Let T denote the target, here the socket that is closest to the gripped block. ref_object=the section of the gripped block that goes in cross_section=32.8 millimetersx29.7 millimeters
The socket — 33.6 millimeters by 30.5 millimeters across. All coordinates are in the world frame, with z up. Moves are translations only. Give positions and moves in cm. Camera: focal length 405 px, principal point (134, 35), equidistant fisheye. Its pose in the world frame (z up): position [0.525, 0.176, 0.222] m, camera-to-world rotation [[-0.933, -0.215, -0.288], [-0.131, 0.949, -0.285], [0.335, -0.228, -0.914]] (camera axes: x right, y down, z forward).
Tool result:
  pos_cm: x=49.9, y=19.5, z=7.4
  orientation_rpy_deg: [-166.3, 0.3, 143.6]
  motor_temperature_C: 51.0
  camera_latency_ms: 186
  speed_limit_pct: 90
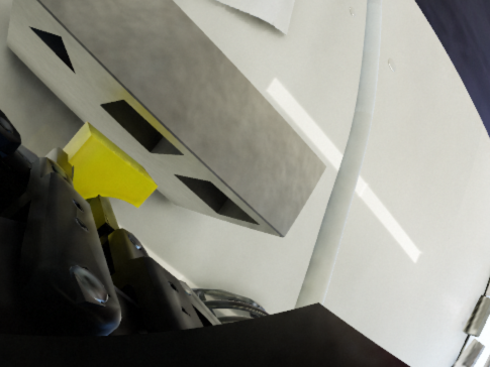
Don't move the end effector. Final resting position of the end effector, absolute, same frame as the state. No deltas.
x=49.9, y=19.5, z=7.4
